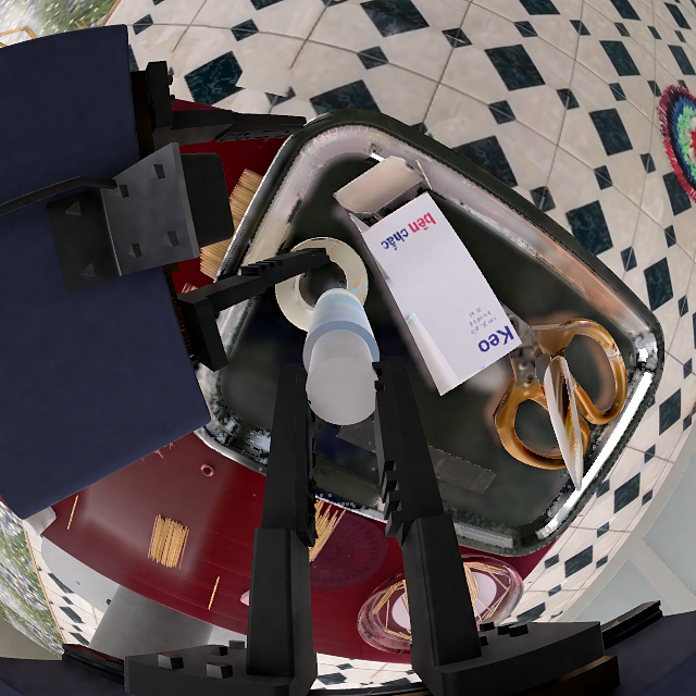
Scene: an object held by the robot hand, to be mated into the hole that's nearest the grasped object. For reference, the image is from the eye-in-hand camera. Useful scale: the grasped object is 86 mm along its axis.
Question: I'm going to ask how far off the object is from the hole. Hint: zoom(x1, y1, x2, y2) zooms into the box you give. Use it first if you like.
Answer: zoom(270, 230, 420, 380)
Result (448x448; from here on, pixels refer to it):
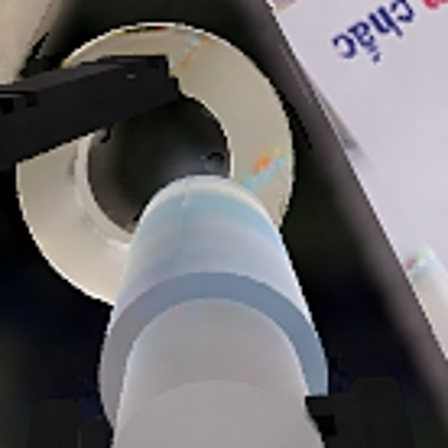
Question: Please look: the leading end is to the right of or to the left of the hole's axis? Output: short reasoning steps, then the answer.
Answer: Leading end at (206, 244), hole at (153, 167)
Gap along the axis ≈ 20.0 mm
Pushed straight in, it lands at (206, 230)
Its miss has a component of 52.2 px to the right
Scale that way ≈ 5.92 px/mm
Offset = 52.2 / 5.92 = 8.8 mm
So: right
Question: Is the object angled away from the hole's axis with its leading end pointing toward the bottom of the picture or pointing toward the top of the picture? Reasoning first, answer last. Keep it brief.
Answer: Leading end at (206, 244)
50 mm back along its center line: (211, 342)
If it were straight, that would be at (207, 301)
The difference has a component of 41.3 px toward the bottom of the picture
At about 9.38 px/mm, that's 41.3 / 9.38 = 4.4 mm
Its rear end leans asin(4.4 / 50) = 5° that way, so its leading end points toward the top of the picture
So: up
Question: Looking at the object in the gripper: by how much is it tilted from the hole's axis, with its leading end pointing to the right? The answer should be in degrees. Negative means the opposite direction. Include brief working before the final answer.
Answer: Leading end at (206, 244)
50 mm back along its center line: (211, 342)
If it were straight, that would be at (207, 301)
The difference has a component of 3.5 px to the right
At about 9.55 px/mm, that's 3.5 / 9.55 = 0.4 mm
Its rear end leans asin(0.4 / 50) = 0° that way
So: 0
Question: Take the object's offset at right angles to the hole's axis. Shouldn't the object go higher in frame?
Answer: Yes
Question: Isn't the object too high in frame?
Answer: No
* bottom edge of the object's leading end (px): (206, 312)
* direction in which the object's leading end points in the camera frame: [-0.03, -0.31, 0.95]
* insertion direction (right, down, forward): [-0.03, -0.22, 0.97]
